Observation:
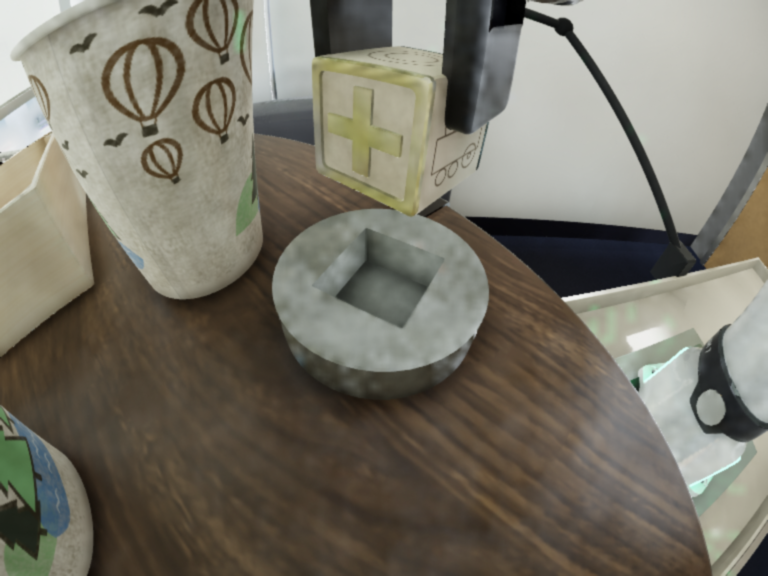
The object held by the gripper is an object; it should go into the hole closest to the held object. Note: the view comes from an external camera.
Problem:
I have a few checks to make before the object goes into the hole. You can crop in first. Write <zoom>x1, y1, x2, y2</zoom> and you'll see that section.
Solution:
<zoom>190, 50, 590, 450</zoom>
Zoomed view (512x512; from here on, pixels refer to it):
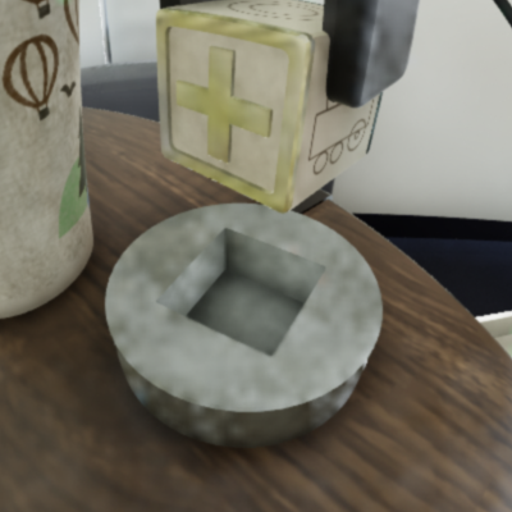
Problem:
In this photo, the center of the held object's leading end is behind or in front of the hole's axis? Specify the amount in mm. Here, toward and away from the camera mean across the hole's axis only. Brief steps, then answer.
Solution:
Lower end at (269, 153), hole at (245, 283)
Gap along the axis ≈ 38.4 mm
Pushed straight in, it lands at (257, 286)
Its miss has a component of 2.5 px toward the viewer
Scale that way ≈ 2.79 px/mm
Offset = 2.5 / 2.79 = 0.9 mm
=> In front, 0.9 mm
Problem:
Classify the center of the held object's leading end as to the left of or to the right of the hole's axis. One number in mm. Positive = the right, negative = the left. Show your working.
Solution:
Lower end at (269, 153), hole at (245, 283)
Gap along the axis ≈ 38.4 mm
Pushed straight in, it lands at (257, 286)
Its miss has a component of 12.8 px to the right
Scale that way ≈ 3.88 px/mm
Offset = 12.8 / 3.88 = 3.3 mm
=> 3.3
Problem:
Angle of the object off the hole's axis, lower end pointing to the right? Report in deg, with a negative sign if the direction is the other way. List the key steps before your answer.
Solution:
Lower end at (269, 153)
20 mm back along its center line: (279, 57)
If it were straight, that would be at (277, 57)
The difference has a component of 1.8 px to the right
At about 5.72 px/mm, that's 1.8 / 5.72 = 0.3 mm
Its rear end leans asin(0.3 / 20) = 1° that way, so its lower end points to the left
=> -1
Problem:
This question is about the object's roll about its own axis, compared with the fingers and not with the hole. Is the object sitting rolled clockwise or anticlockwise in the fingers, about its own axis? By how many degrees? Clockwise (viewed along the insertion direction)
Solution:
0 degrees
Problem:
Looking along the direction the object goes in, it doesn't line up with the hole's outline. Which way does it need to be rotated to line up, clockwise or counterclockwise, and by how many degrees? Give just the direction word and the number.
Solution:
counterclockwise 10
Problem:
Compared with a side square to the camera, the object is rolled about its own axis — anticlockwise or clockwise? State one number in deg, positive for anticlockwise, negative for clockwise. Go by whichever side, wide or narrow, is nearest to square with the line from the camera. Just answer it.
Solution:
-34
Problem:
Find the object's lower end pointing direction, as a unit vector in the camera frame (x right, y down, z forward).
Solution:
[-0.06, 0.66, 0.75]
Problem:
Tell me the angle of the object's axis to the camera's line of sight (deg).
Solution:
62 degrees
